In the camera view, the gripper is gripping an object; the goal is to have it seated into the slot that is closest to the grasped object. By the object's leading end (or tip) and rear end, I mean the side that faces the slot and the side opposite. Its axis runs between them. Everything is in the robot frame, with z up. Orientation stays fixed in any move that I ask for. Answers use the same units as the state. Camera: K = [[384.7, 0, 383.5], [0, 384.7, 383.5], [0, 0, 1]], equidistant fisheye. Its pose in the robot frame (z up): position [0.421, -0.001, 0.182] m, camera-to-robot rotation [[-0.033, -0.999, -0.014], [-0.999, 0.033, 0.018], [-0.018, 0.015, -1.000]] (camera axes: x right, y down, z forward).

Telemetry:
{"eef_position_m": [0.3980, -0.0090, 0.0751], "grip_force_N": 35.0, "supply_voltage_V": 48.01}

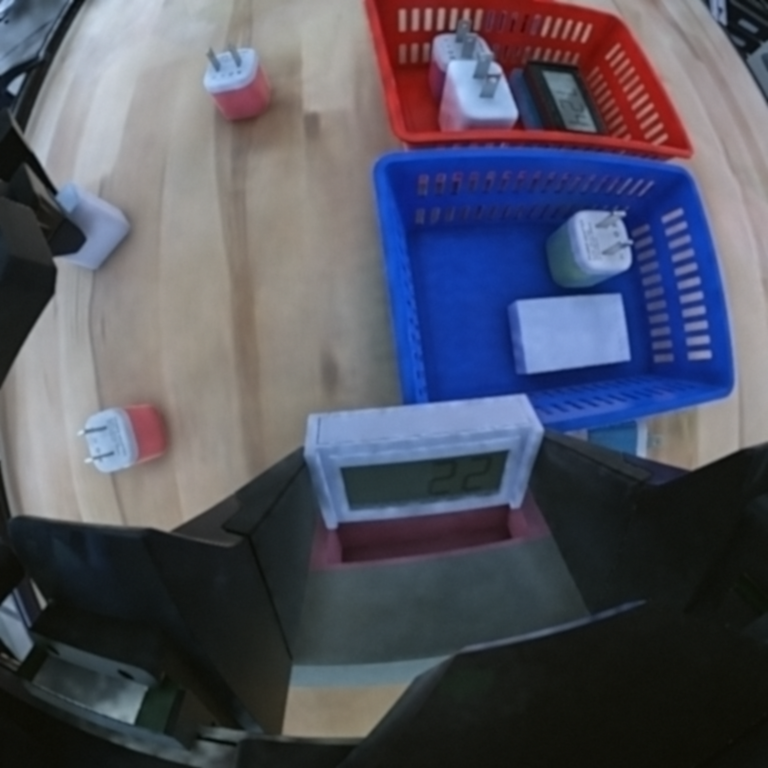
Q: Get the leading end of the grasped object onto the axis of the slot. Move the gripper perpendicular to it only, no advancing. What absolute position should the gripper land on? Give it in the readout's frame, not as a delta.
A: [0.3965, -0.0093, 0.0777]

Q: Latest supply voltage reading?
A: 48.01 V
